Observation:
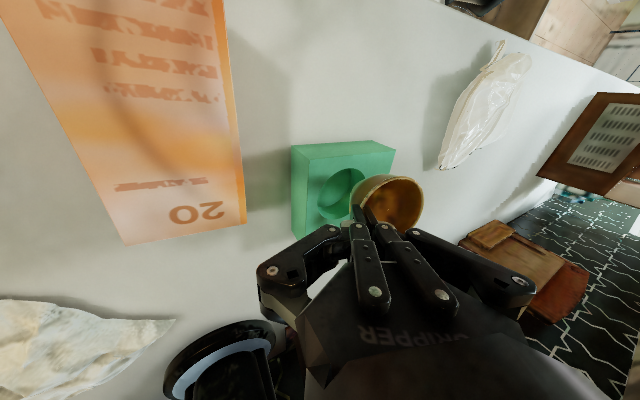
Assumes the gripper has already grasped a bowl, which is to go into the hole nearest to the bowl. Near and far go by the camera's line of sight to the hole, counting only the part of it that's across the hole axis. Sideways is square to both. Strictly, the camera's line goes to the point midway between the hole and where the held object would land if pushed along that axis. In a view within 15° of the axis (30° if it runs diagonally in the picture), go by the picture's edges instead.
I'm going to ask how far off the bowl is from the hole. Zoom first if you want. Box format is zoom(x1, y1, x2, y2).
zoom(290, 130, 430, 270)
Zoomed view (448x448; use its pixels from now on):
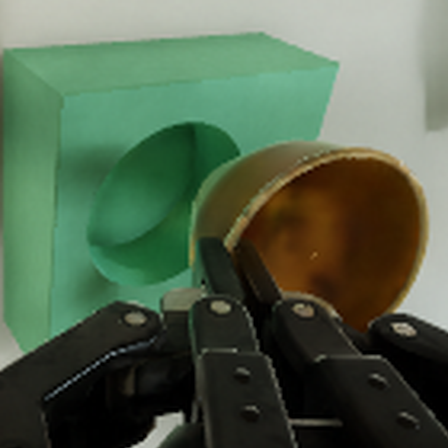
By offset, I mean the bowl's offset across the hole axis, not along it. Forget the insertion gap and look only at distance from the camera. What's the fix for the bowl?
Move it toward the camera.
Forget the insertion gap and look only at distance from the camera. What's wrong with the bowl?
Too far from the camera.
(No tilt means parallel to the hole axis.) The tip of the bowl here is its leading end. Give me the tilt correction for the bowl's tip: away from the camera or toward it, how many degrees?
Toward the camera, 13.4°
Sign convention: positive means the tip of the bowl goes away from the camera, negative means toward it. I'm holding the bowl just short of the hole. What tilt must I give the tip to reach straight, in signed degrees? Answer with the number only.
-13.4
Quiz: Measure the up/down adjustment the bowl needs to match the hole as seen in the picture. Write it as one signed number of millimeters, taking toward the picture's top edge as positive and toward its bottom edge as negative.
-16.0 mm
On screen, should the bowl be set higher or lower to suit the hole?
lower
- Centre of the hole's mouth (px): [169, 209]
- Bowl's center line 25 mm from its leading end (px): [276, 232]
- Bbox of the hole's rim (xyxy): [87, 122, 243, 286]
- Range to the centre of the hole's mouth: 21.6 cm
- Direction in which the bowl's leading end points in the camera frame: [-0.32, -0.39, 0.86]
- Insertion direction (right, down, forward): [-0.47, -0.50, 0.73]
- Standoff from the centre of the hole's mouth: 8.7 mm
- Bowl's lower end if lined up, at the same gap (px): [183, 221]
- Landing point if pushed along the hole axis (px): [221, 194]
